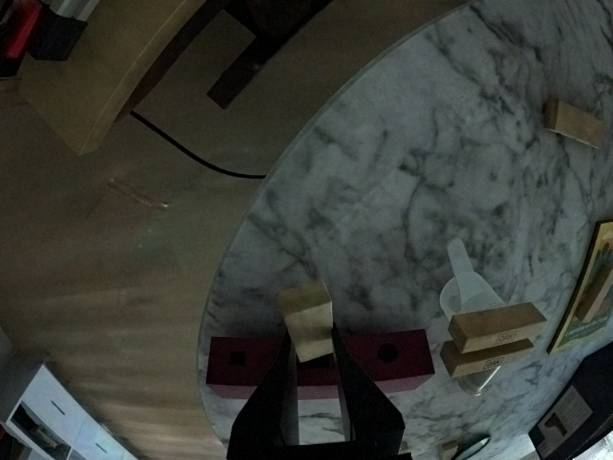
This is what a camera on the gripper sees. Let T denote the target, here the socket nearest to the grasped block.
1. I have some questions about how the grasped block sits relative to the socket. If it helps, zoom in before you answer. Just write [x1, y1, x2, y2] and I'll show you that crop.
[250, 280, 360, 390]
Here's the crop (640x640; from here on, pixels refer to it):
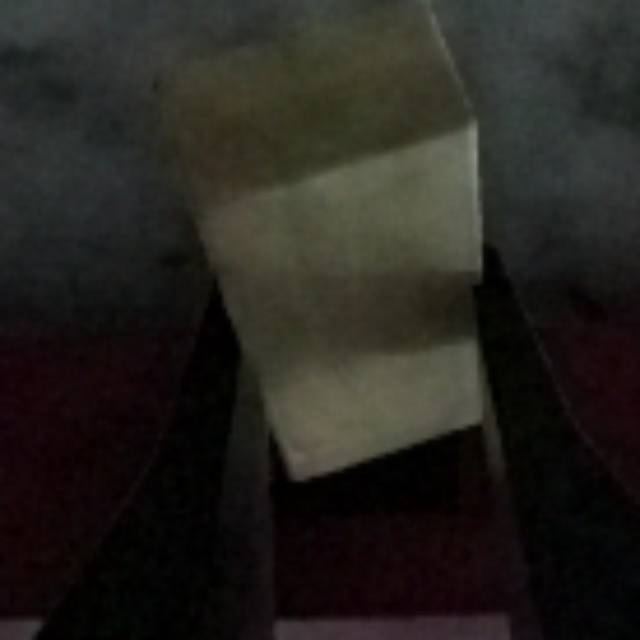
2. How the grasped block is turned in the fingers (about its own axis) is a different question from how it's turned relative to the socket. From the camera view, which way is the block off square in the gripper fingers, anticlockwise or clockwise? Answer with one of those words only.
anticlockwise
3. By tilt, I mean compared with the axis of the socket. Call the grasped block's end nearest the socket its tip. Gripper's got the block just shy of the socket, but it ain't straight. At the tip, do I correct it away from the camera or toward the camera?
Toward
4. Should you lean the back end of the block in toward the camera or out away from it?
away
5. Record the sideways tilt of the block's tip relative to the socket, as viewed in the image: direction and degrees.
Right, 5.4°
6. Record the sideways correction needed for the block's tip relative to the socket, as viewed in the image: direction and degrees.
Left, 5.4°
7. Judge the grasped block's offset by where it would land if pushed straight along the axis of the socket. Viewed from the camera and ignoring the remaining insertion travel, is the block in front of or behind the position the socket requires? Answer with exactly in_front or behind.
behind
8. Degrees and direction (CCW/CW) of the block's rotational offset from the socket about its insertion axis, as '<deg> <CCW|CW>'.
15.1 CCW
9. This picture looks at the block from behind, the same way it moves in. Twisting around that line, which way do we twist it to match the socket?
Clockwise.
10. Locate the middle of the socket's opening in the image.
(370, 454)
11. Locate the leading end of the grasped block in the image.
(372, 402)
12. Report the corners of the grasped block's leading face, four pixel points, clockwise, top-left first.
(258, 381), (450, 320), (489, 421), (291, 486)
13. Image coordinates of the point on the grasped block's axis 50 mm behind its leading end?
(337, 227)
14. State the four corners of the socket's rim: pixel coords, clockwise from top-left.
(263, 399), (470, 392), (479, 509), (266, 517)
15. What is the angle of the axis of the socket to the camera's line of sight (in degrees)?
19.5°
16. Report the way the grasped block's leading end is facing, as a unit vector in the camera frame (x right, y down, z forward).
[0.09, 0.67, 0.73]
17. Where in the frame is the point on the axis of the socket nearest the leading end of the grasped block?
(373, 417)
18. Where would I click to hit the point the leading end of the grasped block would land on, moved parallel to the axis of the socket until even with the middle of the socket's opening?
(369, 440)
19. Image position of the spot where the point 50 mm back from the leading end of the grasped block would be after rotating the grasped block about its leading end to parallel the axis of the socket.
(387, 215)
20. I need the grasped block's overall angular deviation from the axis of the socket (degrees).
5.7°
